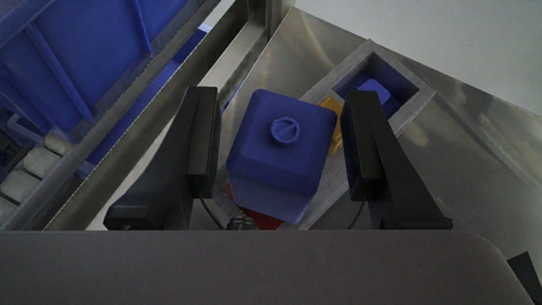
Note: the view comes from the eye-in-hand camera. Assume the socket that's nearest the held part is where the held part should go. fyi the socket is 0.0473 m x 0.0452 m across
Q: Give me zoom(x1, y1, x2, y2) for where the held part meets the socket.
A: zoom(190, 90, 370, 270)
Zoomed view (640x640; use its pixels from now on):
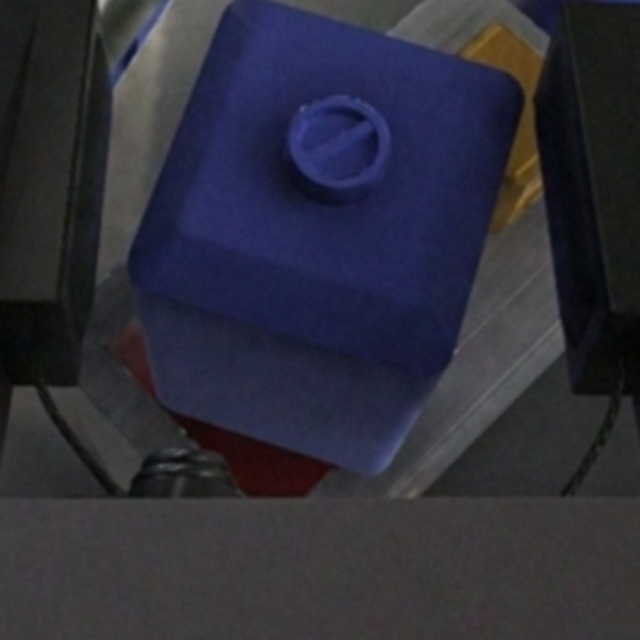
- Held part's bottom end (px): (305, 323)
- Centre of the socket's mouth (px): (282, 347)
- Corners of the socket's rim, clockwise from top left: (103, 346), (289, 182), (459, 347), (273, 527)
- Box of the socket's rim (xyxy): [103, 182, 459, 527]
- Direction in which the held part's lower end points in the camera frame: [-0.04, 0.36, 0.93]
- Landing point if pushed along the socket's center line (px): (303, 338)
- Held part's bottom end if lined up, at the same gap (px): (283, 332)
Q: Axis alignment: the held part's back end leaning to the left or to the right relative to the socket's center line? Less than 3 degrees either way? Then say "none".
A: none
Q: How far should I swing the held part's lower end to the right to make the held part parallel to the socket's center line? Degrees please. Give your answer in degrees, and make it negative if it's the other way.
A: 1
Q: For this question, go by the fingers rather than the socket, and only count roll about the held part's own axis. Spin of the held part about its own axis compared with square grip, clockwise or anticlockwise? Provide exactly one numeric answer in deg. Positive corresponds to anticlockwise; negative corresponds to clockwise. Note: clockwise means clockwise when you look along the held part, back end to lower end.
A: -17
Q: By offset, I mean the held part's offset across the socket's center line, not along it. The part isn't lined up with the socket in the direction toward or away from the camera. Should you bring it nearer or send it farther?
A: Nearer
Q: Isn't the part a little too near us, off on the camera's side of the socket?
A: No
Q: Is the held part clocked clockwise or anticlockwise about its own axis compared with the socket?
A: Anticlockwise
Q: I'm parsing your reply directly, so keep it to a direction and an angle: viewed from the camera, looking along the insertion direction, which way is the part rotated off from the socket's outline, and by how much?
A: counterclockwise 28°
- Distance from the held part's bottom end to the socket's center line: 4.2 mm
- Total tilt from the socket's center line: 1 degree
